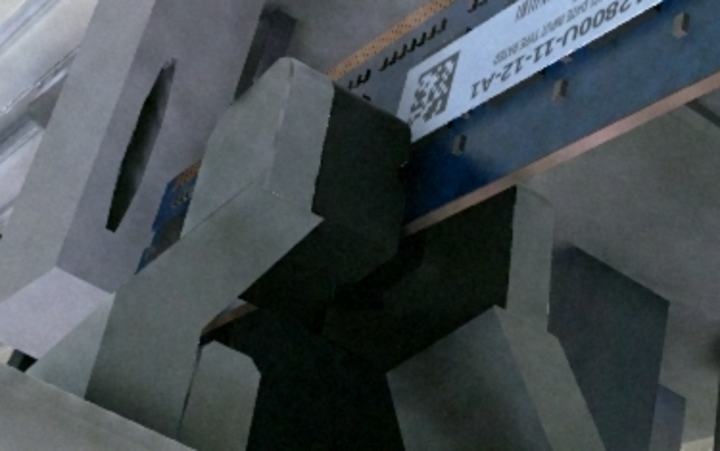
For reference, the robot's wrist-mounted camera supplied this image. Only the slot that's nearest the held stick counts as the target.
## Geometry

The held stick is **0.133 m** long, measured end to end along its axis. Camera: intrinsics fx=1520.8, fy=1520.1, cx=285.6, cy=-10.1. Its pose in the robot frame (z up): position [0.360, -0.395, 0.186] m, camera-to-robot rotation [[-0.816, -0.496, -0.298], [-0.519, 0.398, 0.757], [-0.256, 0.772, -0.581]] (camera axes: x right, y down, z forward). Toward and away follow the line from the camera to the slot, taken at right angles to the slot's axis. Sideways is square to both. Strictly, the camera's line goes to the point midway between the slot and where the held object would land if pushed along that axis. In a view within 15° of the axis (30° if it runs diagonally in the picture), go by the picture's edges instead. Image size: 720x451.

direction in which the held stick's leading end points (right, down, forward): [-0.47, 0.39, 0.79]

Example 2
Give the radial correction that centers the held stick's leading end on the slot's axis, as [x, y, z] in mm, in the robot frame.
[5.1, 0.0, -21.6]
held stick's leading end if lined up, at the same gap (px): (155, 131)
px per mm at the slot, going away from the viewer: 5.7

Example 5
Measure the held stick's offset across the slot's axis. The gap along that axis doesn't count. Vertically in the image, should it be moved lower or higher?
Higher

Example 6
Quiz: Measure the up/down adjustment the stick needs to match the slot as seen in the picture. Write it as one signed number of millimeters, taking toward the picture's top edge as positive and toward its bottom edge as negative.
+16.0 mm

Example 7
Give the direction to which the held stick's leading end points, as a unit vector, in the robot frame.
[-0.04, 1.00, -0.04]
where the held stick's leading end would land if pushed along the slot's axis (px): (125, 284)
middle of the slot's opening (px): (142, 140)

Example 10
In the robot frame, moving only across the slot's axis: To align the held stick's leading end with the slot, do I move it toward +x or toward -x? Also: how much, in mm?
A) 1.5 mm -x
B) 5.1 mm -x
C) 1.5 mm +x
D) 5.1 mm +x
D

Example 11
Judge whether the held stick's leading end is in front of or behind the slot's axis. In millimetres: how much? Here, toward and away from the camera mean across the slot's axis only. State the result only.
15.3 mm in front

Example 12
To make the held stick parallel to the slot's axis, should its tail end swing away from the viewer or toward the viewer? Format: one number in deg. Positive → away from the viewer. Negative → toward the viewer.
3

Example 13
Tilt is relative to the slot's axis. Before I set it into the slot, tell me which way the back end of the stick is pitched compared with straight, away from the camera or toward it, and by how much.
Toward the camera by 3°
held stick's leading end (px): (138, 277)
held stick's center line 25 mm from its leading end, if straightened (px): (226, 227)
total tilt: 3°
